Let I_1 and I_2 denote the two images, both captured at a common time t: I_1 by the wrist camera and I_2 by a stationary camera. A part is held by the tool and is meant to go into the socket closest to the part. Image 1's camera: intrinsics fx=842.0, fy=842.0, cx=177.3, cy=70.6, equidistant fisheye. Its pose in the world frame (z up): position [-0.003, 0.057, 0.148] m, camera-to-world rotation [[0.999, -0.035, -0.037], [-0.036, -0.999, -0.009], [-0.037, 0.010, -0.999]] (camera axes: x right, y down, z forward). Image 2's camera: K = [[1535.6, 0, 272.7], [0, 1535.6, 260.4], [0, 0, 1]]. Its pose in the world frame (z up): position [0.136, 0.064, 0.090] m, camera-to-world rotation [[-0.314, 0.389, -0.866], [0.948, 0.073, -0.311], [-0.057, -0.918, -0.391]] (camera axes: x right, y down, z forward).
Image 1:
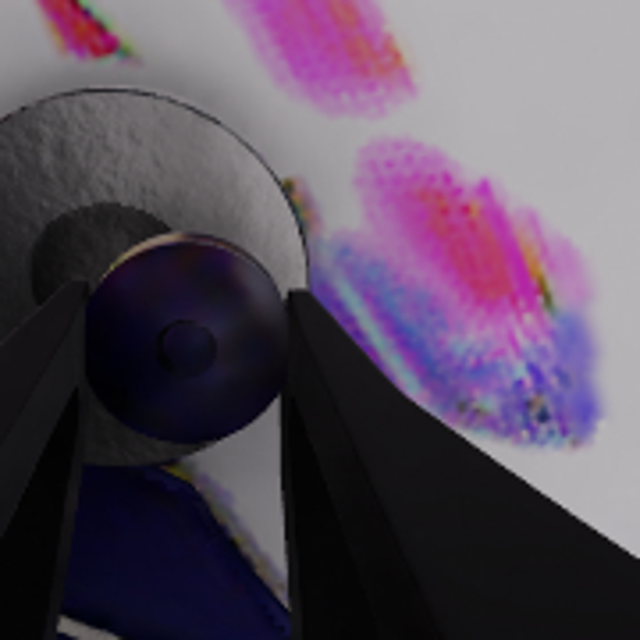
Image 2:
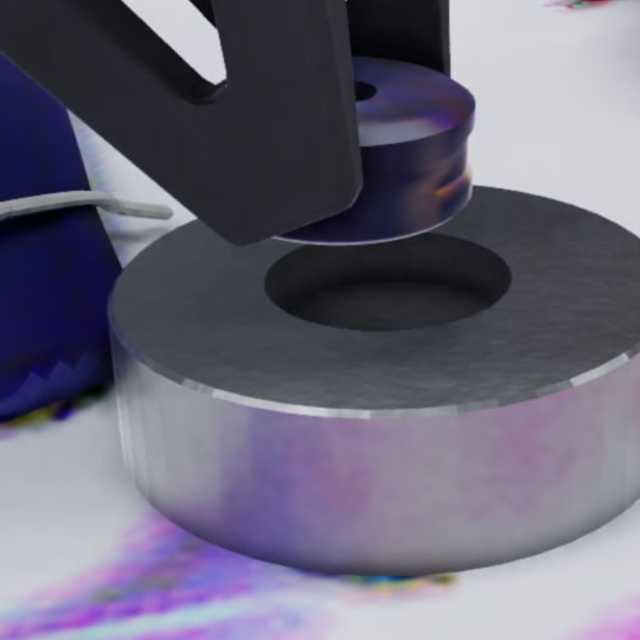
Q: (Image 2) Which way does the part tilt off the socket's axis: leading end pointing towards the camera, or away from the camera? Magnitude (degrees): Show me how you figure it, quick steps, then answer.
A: If it were straight, the part would be seen about 69° from end-on
It's seen about 68° from end-on
Its tail end leans 69 - 68 = 1° towards the camera, so its leading end points away from the camera
So: 1° away
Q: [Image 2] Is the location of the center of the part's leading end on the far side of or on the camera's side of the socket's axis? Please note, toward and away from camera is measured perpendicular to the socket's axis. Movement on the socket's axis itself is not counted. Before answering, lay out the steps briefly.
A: Image 2: leading end at (337, 195), socket at (386, 277)
Image 1: leading end at (187, 326), socket at (108, 290)
Let g be the gap along the axis, d the offset away from image 2's camera, and s the offset to the right in image 2
s ≈ -5.0 mm
In image 2 it looks 8.6 mm out along the axis: 0.91 g + 0.4 d + 0.01 s = 8.6
In image 1 it looks 12.3 mm across the axis (right is positive): -0.75 d - 0.66 s = 12.3
Solving: g = 14.8 mm, d = -12.0 mm
So: Camera's side
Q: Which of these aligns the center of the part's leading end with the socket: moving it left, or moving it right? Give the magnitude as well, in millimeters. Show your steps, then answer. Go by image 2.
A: Leading end at (337, 195), socket at (386, 277)
Gap along the axis ≈ 14.7 mm
Pushed straight in, it lands at (343, 323)
Its miss has a component of 45.5 px left
Scale that way ≈ 9.01 px/mm
Offset = 45.5 / 9.01 = 5.0 mm
So: 5.0 mm right
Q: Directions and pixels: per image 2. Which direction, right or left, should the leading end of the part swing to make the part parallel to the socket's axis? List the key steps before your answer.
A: Leading end at (337, 195)
10 mm back along its center line: (337, 104)
If it were straight, that would be at (333, 103)
The difference has a component of 4.2 px right
At about 9.87 px/mm, that's 4.2 / 9.87 = 0.4 mm
Its tail end leans asin(0.4 / 10) = 2° that way, so its leading end points left
So: Right
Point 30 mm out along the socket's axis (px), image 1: (80, 352)
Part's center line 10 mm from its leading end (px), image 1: (186, 346)
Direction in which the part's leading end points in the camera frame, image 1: [0.03, 0.04, 1.00]
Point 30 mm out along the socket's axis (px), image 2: (378, 20)
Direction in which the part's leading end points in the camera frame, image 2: [0.01, 0.91, 0.41]
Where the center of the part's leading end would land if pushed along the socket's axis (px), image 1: (190, 297)
